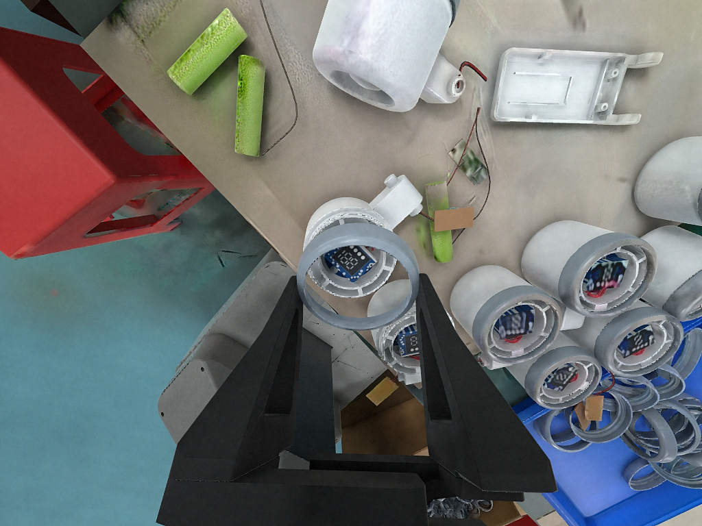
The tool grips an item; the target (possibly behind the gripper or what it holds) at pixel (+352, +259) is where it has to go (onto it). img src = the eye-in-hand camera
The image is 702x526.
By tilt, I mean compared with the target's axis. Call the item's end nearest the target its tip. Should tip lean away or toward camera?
away
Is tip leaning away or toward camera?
toward
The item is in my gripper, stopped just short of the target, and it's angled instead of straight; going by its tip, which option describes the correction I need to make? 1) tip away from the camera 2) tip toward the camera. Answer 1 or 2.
1
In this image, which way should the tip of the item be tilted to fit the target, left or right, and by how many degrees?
Left, 11 degrees
